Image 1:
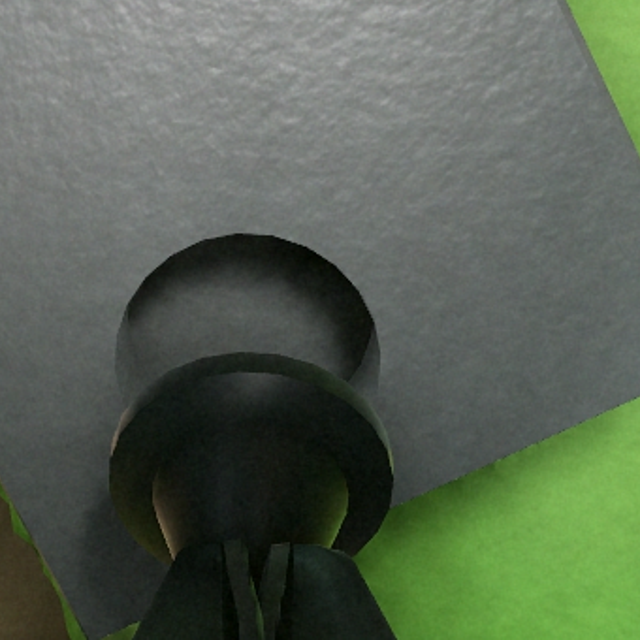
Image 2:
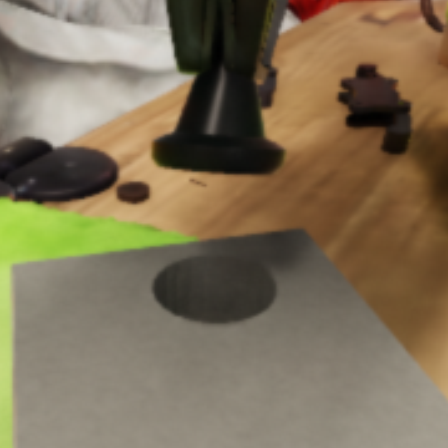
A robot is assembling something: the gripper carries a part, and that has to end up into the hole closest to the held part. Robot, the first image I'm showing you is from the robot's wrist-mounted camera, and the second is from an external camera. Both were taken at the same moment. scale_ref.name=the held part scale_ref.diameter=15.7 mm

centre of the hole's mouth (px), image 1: [247, 361]
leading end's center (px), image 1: [251, 451]
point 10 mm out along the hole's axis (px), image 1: [243, 418]
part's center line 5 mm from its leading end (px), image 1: [249, 513]
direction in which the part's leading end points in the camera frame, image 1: [0.04, -0.51, 0.86]
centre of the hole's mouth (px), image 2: [214, 286]
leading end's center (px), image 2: [215, 169]
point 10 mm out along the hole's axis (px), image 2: [218, 220]
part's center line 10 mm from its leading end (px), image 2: [225, 75]
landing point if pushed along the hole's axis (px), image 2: [208, 288]
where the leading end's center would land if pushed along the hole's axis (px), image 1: [256, 351]
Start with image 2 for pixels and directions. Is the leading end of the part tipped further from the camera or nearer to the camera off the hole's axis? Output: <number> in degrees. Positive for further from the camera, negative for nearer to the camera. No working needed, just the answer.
-19
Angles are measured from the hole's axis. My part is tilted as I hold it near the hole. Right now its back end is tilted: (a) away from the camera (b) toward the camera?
a
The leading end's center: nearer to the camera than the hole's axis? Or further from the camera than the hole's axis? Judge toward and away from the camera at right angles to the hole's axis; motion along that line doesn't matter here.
nearer
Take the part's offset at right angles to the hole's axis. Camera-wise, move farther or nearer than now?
Farther
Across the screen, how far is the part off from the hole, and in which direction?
1 mm to the left
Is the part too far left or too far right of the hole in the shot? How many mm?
Left, 1 mm
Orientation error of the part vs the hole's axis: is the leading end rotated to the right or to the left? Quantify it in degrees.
3° left
